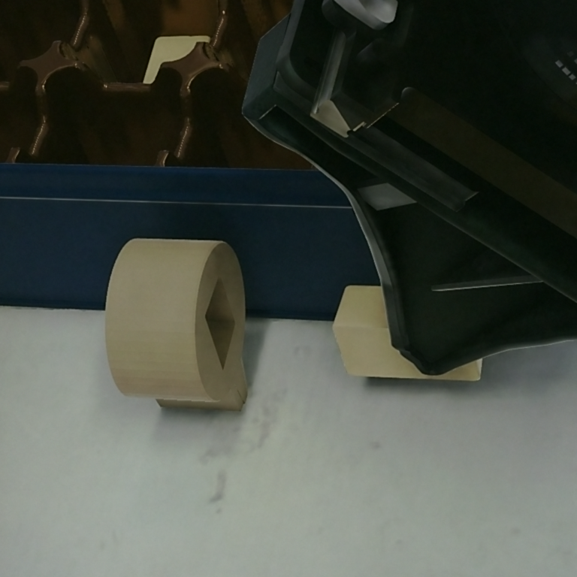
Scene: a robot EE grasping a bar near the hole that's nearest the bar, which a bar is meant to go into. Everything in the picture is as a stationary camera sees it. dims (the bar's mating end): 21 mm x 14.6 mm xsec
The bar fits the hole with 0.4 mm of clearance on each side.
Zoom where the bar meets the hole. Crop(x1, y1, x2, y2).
crop(160, 190, 470, 500)
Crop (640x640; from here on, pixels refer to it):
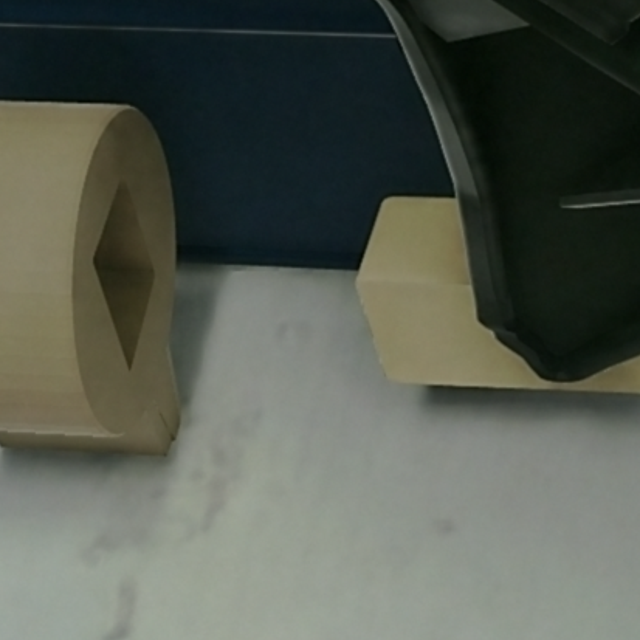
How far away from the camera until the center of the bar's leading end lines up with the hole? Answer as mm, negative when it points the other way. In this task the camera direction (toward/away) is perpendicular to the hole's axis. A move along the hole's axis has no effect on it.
-9.8
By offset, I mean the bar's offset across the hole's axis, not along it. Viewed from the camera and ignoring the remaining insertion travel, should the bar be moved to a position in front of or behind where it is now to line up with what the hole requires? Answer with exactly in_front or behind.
in_front
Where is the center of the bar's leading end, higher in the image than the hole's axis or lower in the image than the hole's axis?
Lower
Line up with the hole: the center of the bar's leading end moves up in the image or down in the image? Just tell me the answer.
Up
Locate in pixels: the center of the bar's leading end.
(379, 287)
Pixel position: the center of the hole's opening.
(125, 271)
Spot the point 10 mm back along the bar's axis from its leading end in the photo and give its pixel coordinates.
(456, 289)
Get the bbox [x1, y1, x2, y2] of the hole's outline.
[93, 175, 152, 366]
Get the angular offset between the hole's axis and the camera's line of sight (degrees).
72
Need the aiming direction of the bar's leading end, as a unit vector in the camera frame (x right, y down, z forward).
[-0.96, -0.02, 0.29]
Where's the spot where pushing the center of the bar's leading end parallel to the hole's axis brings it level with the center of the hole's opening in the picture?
(149, 277)
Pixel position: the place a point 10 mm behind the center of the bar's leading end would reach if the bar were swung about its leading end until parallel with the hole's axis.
(456, 290)
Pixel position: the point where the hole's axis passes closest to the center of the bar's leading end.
(359, 281)
